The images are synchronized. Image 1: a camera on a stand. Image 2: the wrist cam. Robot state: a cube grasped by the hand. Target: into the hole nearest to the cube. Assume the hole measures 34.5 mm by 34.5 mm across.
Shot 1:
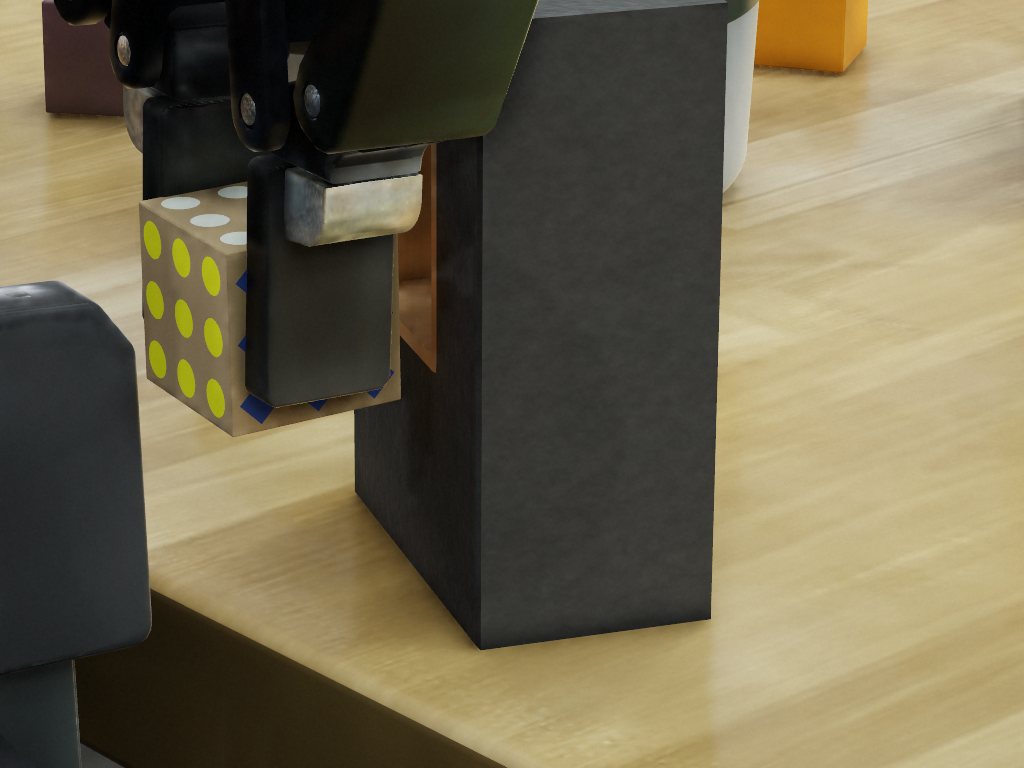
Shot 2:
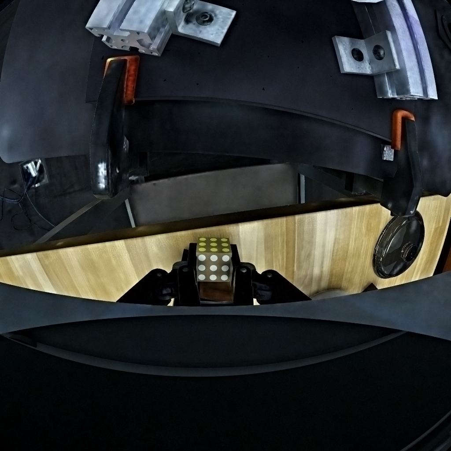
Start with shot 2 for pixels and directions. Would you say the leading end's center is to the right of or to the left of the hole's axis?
Left
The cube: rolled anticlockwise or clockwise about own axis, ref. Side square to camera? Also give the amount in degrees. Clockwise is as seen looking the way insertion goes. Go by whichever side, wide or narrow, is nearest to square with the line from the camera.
2 degrees anticlockwise
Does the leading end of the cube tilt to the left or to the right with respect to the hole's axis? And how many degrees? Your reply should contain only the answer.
13 degrees right
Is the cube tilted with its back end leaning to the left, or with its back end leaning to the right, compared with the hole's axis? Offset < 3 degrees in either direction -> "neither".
Left
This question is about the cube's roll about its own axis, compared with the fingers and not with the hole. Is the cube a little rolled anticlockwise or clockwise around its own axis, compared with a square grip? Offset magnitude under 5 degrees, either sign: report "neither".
neither
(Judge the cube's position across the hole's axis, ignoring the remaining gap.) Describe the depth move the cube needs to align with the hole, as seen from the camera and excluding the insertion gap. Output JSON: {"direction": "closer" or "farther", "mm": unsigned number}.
{"direction": "closer", "mm": 4}
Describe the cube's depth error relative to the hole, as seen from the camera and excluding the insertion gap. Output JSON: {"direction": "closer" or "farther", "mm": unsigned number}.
{"direction": "farther", "mm": 4}
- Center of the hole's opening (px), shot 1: [398, 216]
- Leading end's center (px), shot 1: [354, 283]
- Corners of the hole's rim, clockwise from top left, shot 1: [366, 82], [431, 142], [431, 354], [367, 285]
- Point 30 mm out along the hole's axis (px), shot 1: [214, 234]
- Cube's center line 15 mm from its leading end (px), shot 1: [268, 300]
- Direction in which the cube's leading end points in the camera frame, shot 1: [0.85, -0.20, 0.49]
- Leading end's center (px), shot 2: [212, 272]
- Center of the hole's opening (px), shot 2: [220, 287]
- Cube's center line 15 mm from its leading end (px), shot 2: [213, 258]
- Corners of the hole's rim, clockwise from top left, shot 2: [203, 273], [236, 279], [240, 302], [202, 296]
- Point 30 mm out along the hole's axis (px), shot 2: [230, 261]
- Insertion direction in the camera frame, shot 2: [-0.28, 0.89, 0.36]
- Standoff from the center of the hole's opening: 10 mm
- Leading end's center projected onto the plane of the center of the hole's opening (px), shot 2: [209, 281]
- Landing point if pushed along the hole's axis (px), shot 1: [418, 276]
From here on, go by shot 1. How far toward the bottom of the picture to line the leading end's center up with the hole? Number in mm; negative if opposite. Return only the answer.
-10
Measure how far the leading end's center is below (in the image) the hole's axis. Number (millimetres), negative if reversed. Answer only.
10
